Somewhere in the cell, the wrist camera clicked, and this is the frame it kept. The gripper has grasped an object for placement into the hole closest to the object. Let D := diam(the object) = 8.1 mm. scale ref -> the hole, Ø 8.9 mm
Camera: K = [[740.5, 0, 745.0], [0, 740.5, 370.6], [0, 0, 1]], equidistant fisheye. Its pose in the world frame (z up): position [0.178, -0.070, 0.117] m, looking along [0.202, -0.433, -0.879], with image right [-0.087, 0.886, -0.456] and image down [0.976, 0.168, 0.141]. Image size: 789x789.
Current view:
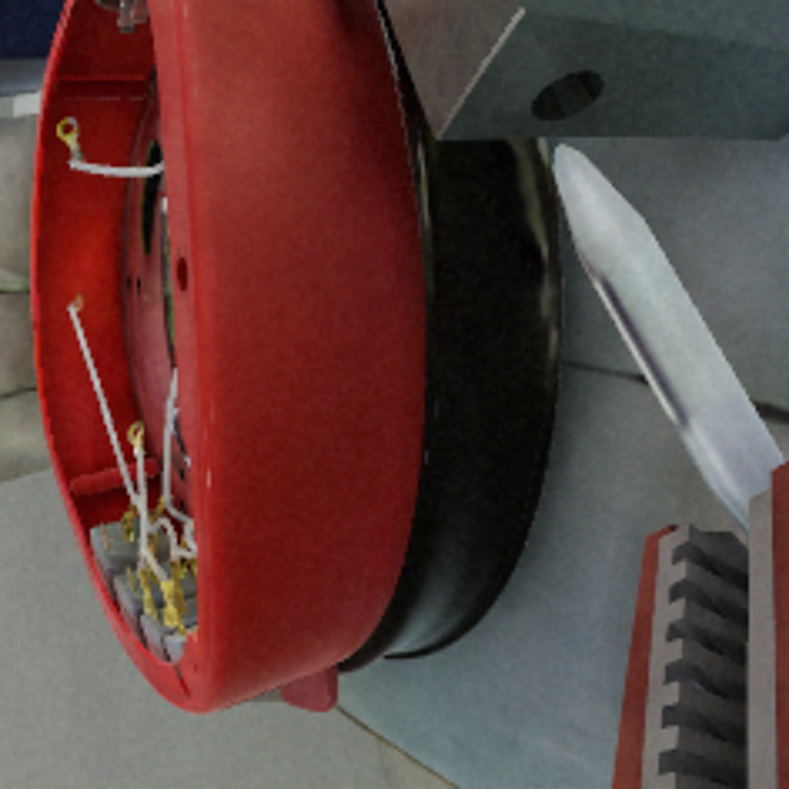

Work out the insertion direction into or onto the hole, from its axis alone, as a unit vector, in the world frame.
[-0.80, -0.60, 0.00]
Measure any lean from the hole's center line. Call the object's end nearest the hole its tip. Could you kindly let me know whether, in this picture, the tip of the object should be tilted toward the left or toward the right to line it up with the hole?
The tip should be tilted toward the right.
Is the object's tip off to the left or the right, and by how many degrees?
The left, 3°
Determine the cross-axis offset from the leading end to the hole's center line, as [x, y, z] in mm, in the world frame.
[-2.4, 3.3, 0.2]
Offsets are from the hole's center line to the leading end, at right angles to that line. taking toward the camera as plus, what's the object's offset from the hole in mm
-2.3 mm
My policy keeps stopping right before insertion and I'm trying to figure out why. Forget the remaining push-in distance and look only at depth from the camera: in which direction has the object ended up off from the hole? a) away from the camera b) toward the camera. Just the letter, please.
a
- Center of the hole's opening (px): [567, 97]
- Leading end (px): [559, 146]
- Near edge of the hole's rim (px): [559, 78]
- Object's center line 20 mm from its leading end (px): [640, 291]
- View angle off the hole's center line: 59°
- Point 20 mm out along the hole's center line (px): [641, 243]
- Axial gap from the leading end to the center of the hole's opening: 0.41 cm
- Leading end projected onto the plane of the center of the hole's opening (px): [546, 119]
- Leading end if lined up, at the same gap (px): [581, 124]
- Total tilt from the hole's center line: 3°
